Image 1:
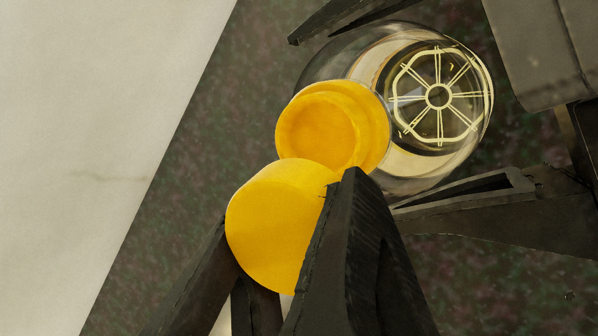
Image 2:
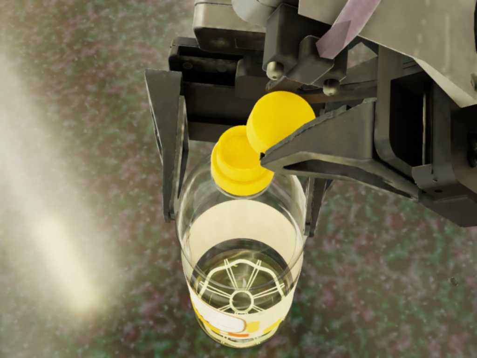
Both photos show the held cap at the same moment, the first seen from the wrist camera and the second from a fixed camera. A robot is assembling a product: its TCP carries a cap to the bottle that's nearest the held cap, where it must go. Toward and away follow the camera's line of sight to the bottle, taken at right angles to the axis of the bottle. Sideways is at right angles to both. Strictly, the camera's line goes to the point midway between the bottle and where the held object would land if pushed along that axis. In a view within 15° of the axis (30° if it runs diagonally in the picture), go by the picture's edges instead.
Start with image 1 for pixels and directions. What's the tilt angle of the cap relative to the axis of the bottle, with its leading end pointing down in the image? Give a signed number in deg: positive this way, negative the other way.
-10

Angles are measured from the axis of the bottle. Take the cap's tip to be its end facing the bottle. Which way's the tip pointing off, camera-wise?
Toward the camera.

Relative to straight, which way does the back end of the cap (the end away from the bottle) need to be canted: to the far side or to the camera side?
Camera side

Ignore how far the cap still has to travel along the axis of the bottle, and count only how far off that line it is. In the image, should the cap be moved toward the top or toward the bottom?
Top

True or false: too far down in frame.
True
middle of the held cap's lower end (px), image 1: (303, 215)
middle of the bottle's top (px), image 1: (315, 139)
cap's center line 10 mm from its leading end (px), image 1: (285, 235)
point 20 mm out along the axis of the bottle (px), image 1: (286, 149)
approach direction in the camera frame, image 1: [0.37, -0.17, 0.91]
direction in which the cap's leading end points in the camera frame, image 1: [0.39, -0.36, 0.85]
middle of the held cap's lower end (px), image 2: (278, 131)
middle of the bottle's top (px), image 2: (243, 147)
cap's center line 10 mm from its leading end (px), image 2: (283, 122)
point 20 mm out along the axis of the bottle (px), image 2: (243, 126)
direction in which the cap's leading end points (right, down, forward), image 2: [-0.16, 0.31, 0.94]
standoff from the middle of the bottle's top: 21 mm
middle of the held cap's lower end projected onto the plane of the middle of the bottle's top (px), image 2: (276, 153)
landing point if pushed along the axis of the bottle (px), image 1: (331, 196)

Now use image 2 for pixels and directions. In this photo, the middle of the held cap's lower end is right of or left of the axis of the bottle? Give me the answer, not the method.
right

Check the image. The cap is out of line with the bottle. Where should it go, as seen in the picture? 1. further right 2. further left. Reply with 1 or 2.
2

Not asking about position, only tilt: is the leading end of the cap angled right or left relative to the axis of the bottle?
left
